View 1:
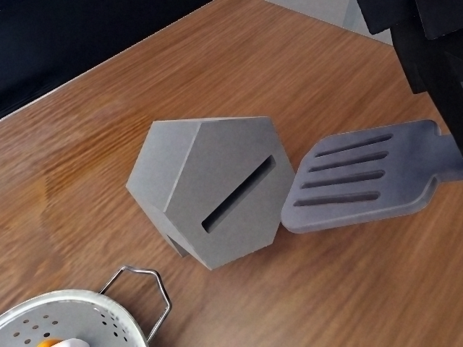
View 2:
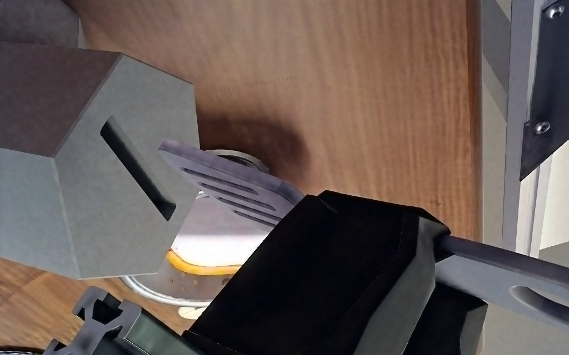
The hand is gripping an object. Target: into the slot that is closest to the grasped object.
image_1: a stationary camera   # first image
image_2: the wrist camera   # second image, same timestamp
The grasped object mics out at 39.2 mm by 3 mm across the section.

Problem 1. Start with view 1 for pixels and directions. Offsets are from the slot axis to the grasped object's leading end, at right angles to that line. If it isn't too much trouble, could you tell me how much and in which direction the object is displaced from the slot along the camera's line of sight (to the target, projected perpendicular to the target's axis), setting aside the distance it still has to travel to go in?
1.7 mm away from the camera
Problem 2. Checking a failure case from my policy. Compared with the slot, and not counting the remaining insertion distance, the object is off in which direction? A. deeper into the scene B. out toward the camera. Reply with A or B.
A
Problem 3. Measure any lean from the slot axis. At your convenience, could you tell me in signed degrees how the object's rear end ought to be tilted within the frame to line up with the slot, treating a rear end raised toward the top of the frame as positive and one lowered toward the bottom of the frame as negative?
-17.6°
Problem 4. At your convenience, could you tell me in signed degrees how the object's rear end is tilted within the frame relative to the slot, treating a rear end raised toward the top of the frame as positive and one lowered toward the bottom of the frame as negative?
+17.6°
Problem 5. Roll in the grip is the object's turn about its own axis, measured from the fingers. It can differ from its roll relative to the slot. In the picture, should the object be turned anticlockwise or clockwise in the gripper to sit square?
clockwise
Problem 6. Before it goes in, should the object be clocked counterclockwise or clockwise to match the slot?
clockwise
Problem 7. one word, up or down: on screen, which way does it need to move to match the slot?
down
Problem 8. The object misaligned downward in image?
No
